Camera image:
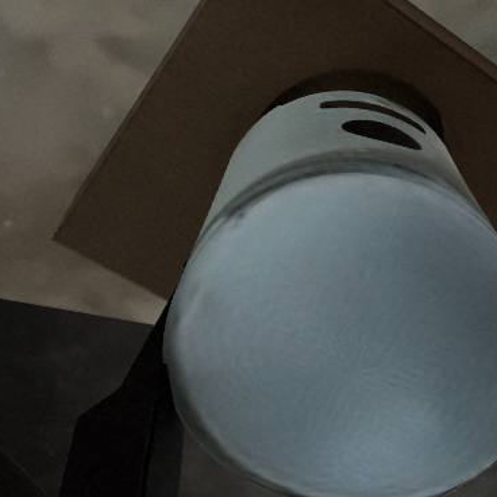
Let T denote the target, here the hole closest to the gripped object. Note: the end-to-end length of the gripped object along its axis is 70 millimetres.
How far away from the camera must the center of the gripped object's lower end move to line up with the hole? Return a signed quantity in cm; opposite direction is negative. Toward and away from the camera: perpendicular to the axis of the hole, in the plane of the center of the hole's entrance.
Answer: 0.4
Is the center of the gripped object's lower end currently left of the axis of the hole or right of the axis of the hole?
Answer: Left
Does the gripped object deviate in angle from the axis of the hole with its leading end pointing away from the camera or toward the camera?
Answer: Away
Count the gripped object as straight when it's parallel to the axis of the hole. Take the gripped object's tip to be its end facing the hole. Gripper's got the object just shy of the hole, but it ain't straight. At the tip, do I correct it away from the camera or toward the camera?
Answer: Toward
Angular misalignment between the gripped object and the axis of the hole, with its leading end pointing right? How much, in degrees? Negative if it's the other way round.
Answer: 0
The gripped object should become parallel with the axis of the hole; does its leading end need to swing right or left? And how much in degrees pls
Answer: 0 degrees
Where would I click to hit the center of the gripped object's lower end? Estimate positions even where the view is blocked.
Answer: (337, 205)
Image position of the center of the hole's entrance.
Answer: (346, 171)
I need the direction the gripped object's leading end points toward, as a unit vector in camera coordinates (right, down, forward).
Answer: [0.02, -0.32, 0.95]
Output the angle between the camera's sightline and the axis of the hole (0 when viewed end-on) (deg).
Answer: 28
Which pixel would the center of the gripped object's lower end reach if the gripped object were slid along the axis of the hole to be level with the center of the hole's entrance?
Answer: (331, 159)
